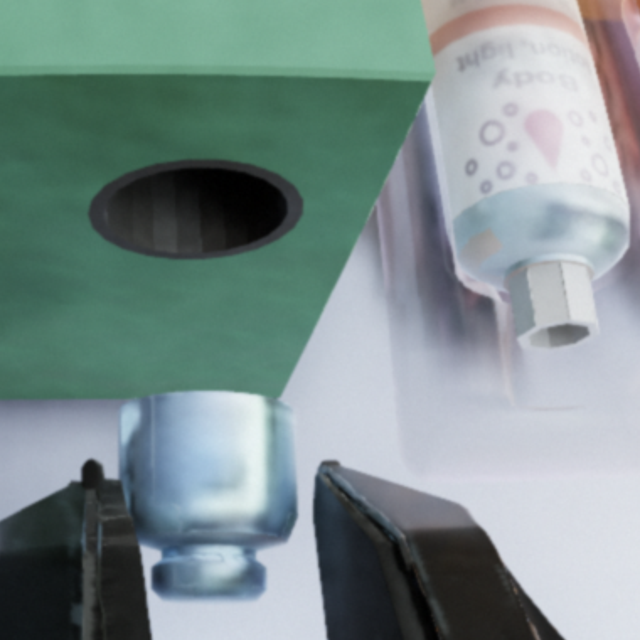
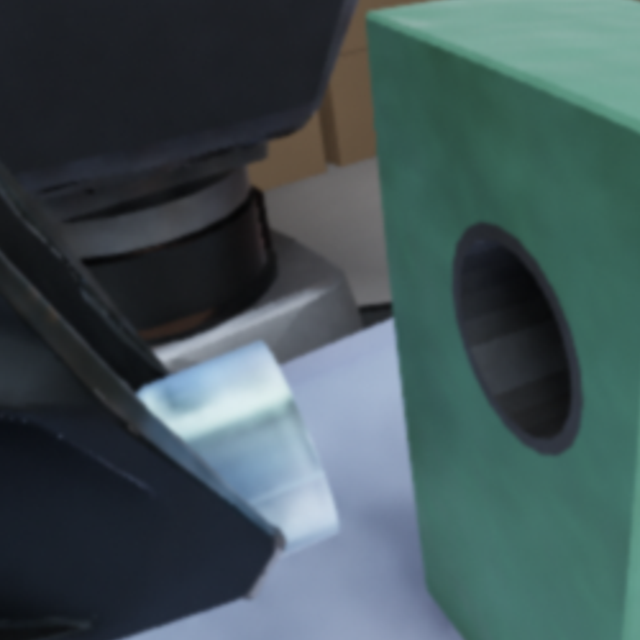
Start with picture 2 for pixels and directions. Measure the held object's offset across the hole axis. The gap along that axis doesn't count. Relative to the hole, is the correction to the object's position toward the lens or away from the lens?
Toward the lens

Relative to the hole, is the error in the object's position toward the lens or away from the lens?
Away from the lens

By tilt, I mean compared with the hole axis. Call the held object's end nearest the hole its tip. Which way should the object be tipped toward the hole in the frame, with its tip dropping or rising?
dropping

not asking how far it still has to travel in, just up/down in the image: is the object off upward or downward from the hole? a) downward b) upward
a

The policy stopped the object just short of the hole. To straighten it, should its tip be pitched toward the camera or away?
Its tip should be pitched away from the camera.
